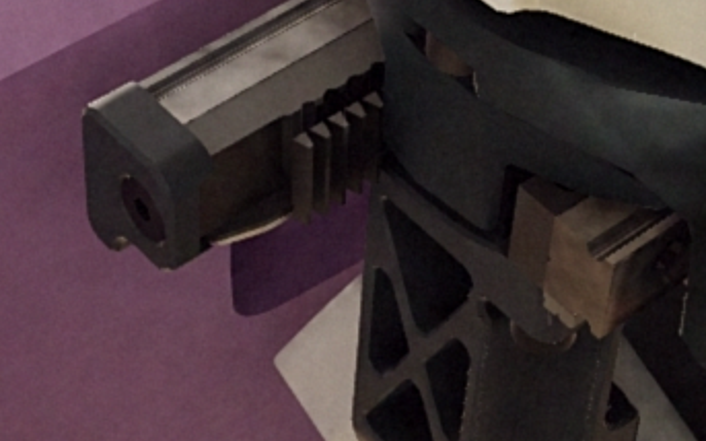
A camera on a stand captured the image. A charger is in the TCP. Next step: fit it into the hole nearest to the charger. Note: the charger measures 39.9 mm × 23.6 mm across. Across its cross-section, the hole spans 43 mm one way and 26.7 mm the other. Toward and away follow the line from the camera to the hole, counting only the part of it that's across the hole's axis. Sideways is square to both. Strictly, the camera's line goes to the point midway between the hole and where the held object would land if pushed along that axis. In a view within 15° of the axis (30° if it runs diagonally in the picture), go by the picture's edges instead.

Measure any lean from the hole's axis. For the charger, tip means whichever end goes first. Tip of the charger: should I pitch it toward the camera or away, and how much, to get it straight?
Away, 17°
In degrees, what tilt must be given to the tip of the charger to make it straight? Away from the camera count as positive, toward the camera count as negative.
+17°
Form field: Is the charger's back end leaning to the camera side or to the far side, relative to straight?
The back end leans 17° to the far side.
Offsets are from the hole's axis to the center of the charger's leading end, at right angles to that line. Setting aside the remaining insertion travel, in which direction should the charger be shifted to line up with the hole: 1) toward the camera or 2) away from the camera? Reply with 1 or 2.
1
